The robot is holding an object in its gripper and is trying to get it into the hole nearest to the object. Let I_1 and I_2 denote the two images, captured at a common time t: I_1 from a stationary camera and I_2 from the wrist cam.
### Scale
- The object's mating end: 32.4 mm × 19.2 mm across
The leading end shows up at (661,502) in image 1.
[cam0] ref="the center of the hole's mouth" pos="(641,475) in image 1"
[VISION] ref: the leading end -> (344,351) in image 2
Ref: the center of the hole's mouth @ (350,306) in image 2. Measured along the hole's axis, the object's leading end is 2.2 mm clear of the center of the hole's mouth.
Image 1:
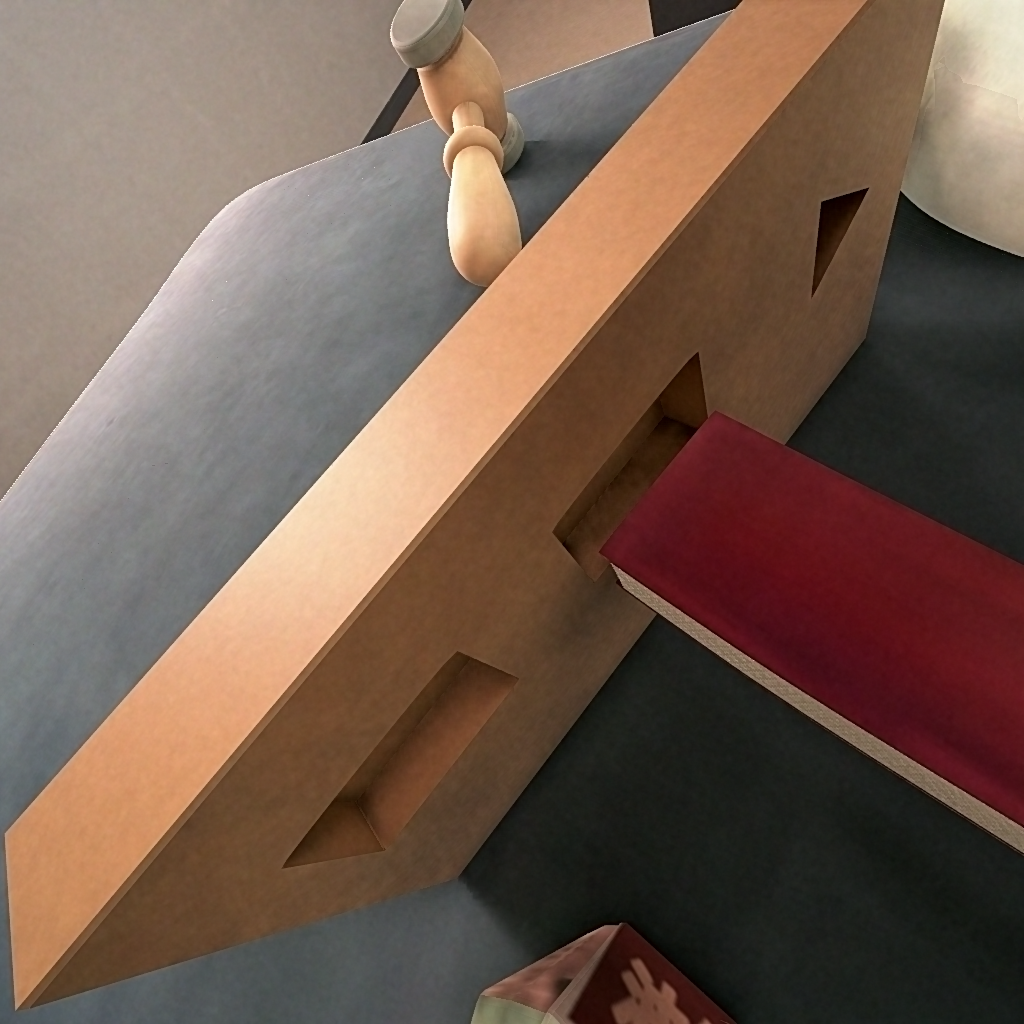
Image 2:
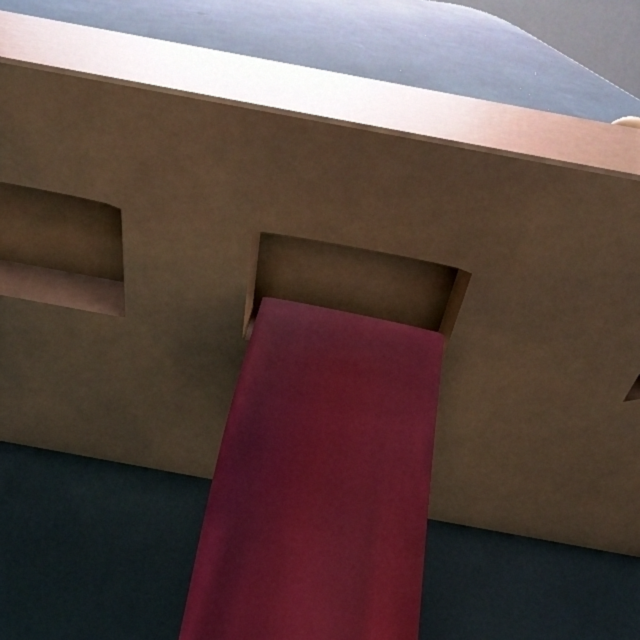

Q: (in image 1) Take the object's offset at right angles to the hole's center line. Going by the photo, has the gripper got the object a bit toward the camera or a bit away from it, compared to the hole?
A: A bit away from the camera, 8 mm.
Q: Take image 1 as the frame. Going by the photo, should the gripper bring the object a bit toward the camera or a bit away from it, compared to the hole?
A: A bit toward the camera, 8 mm.
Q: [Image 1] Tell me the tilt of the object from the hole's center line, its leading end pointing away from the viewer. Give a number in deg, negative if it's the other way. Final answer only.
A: -4
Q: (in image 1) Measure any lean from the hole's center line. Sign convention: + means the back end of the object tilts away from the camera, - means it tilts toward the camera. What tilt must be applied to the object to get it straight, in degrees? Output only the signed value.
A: -4
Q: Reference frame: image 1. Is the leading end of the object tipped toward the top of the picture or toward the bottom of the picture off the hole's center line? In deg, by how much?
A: 2° up
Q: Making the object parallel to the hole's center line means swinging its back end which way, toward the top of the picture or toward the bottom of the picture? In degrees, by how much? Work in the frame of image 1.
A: 2° up
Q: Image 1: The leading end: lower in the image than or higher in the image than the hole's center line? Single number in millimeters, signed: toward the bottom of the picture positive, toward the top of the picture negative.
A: 2
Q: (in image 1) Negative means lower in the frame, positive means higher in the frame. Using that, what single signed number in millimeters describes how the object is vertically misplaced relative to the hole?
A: -2 mm
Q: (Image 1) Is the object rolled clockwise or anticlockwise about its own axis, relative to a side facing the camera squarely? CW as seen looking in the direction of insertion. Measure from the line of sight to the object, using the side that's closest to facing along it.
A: Clockwise
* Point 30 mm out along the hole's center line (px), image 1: (820,566)
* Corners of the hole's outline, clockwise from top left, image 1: (697,346), (710,434), (594,583), (550,530)
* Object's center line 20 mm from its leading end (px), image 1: (765,561)
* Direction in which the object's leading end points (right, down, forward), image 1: [-0.69, -0.50, 0.53]
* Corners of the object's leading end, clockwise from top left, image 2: (263,294), (445,331), (418,402), (253,369)
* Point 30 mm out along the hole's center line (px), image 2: (336,429)
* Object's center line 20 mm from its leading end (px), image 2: (332,436)
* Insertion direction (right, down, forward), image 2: [0.11, -0.60, 0.79]
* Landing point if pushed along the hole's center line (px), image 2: (345,343)
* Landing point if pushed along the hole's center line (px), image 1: (652,496)
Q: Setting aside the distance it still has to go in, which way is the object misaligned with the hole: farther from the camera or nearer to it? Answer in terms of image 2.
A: Farther
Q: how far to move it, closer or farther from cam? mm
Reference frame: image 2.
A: closer, 9 mm
